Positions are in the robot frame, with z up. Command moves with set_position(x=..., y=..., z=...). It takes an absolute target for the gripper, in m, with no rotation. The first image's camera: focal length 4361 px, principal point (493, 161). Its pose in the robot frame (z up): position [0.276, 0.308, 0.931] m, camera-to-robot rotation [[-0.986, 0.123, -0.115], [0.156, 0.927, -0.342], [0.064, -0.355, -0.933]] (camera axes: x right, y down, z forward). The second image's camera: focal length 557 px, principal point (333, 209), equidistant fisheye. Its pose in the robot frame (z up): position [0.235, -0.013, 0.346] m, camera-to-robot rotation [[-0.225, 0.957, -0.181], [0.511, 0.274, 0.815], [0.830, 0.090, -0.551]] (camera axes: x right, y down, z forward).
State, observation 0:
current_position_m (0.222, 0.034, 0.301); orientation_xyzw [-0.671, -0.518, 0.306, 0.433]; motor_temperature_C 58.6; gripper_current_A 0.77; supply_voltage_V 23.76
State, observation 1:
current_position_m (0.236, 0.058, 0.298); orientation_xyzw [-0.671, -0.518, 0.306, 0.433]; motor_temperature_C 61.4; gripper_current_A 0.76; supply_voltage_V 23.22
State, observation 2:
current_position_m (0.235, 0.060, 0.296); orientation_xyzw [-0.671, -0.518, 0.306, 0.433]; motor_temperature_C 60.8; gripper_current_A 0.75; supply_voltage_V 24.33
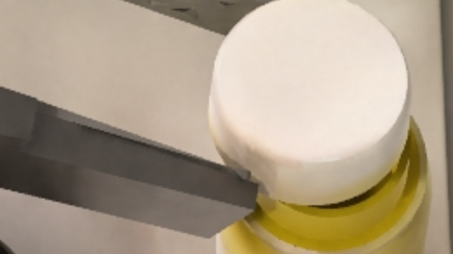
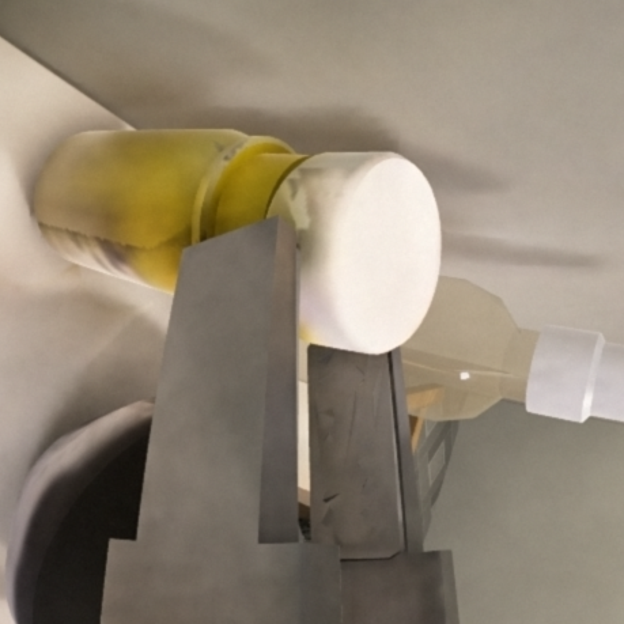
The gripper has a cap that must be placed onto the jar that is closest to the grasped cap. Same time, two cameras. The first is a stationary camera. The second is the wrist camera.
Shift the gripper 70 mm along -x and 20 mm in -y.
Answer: set_position(x=0.165, y=0.040, z=0.296)

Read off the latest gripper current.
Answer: 0.75 A

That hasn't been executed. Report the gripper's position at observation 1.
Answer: (0.236, 0.058, 0.298)
